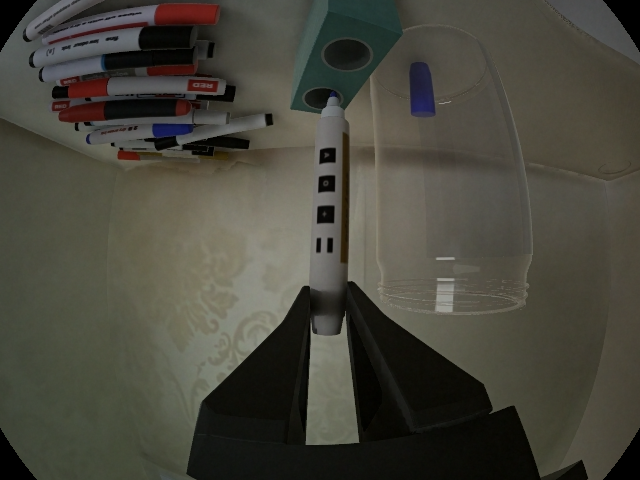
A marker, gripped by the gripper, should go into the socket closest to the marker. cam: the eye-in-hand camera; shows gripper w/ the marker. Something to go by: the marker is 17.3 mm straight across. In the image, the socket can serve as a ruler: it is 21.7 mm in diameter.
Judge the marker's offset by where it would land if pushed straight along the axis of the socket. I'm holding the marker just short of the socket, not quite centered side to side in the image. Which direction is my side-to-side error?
Rightward.

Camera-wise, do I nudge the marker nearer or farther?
farther

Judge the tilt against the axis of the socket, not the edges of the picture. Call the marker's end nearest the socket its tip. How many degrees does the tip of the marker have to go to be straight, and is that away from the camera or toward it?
3°, toward the camera
